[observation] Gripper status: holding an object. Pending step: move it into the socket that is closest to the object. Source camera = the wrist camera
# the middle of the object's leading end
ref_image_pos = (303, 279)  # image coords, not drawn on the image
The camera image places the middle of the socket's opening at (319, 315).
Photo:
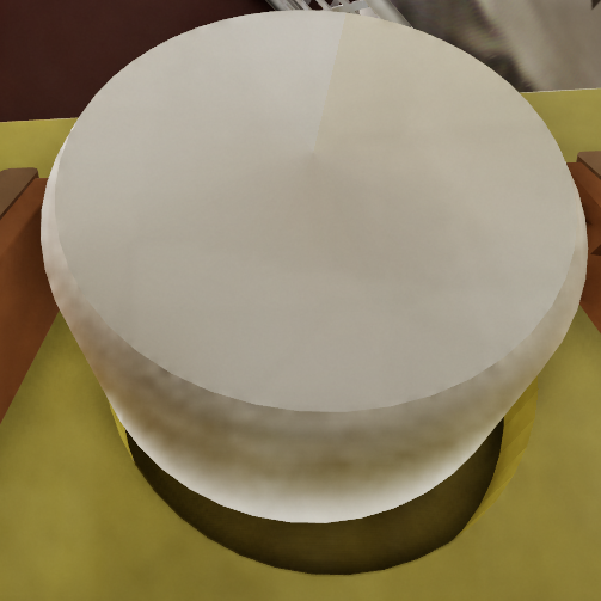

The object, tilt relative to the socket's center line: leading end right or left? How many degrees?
Right, 1°
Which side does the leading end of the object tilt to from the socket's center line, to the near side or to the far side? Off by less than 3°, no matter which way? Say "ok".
ok
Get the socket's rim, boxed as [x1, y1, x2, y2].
[103, 160, 538, 574]
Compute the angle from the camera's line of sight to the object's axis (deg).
31°
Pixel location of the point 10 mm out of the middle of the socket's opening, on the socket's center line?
(326, 276)
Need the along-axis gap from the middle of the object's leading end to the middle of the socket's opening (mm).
8.7 mm
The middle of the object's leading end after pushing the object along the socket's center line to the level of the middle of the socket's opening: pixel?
(299, 313)
